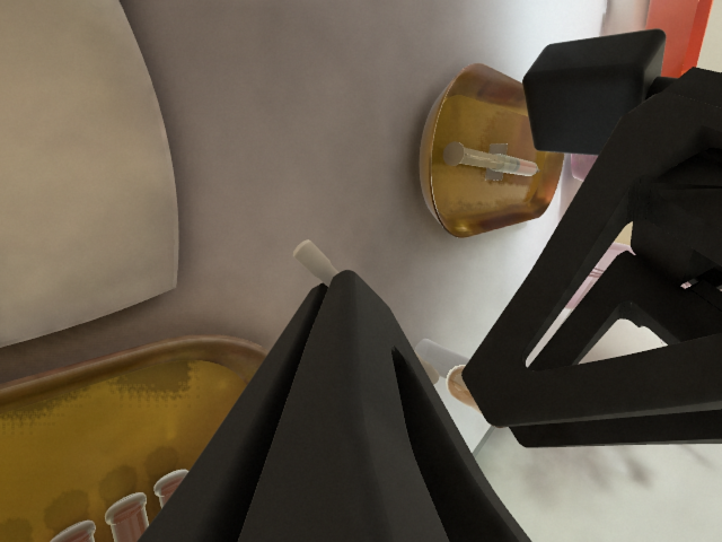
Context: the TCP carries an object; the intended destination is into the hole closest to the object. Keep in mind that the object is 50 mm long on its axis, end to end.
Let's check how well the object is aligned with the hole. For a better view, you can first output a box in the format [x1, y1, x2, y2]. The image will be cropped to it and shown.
[380, 340, 500, 460]
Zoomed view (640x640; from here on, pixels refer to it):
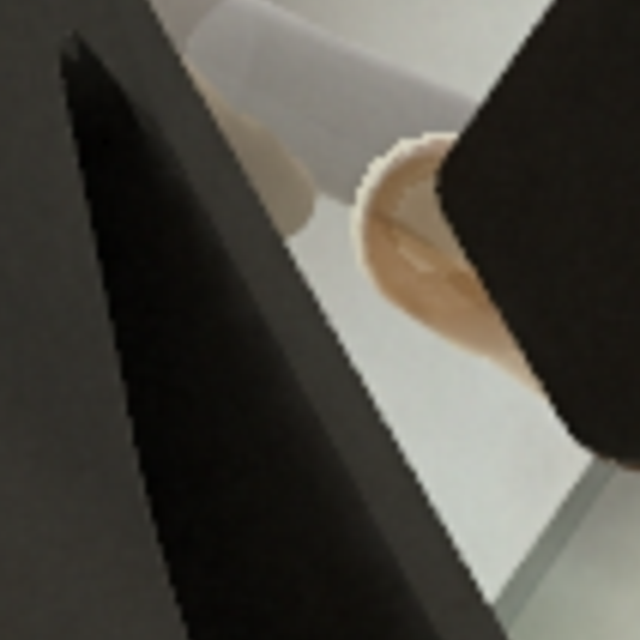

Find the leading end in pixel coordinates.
(276, 201)

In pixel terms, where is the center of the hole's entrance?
(442, 226)

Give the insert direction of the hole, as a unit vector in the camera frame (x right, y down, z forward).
[0.56, 0.50, 0.67]

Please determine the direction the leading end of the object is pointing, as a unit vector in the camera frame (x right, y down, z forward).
[0.54, 0.60, 0.59]

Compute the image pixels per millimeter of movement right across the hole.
19.9

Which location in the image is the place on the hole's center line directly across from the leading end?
(365, 166)

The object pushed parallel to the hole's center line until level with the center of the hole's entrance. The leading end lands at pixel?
(358, 257)

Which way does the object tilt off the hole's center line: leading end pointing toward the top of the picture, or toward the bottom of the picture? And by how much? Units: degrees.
Can't tell exactly from this view: somewhere between 0° and 33° down. A closer look or another angle would help.

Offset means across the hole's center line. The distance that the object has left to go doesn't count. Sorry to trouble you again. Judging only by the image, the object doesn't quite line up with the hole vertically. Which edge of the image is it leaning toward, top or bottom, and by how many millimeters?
Bottom, 0.8 mm

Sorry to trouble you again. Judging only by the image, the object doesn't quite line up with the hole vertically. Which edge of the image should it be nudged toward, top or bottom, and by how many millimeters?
Top, 0.8 mm
